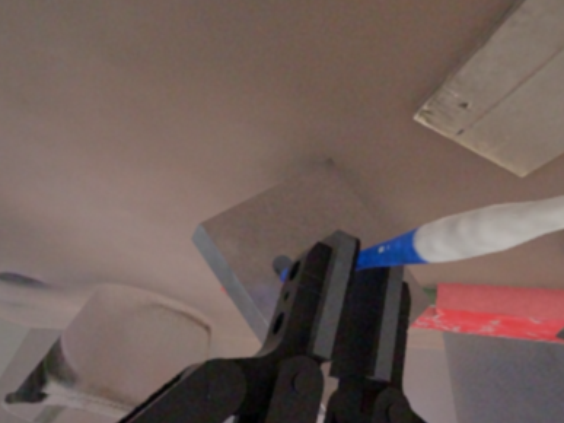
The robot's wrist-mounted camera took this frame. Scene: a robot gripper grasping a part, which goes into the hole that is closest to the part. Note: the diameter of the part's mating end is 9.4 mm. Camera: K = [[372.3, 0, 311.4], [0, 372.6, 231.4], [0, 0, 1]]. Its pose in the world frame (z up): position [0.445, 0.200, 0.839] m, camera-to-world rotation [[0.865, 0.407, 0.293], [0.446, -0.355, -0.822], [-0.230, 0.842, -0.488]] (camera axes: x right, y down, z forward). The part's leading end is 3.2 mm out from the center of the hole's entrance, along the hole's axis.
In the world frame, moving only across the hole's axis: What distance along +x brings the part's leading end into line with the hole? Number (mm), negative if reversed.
0.2

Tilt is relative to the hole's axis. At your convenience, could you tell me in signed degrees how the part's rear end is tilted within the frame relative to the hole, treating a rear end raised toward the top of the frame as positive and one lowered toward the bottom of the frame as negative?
-11°

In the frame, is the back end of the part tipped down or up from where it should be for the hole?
down

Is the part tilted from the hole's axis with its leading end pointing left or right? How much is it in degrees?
Right, 3 degrees

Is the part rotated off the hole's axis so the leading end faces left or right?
Right

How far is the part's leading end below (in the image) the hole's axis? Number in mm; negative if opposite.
7.9

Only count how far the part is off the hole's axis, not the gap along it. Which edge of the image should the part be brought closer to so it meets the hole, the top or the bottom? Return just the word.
top

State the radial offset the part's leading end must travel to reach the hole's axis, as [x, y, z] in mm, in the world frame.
[0.2, 0.0, -8.2]

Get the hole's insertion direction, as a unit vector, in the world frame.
[0.00, -1.00, 0.00]

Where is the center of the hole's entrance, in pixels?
x=283, y=266

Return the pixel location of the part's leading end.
x=281, y=278

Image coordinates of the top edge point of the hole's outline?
x=283, y=255

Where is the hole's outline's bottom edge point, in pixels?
x=283, y=277

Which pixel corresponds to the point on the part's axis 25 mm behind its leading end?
x=298, y=274

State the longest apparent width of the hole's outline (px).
23 px

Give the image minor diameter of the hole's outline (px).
20 px

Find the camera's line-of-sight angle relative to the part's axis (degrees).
18 degrees

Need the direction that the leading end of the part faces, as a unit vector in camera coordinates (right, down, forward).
[-0.39, 0.18, 0.90]

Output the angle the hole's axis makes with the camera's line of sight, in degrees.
28 degrees

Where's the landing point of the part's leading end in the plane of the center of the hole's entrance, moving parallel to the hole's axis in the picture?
x=278, y=280

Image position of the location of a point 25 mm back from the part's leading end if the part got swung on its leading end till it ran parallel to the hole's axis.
x=302, y=264
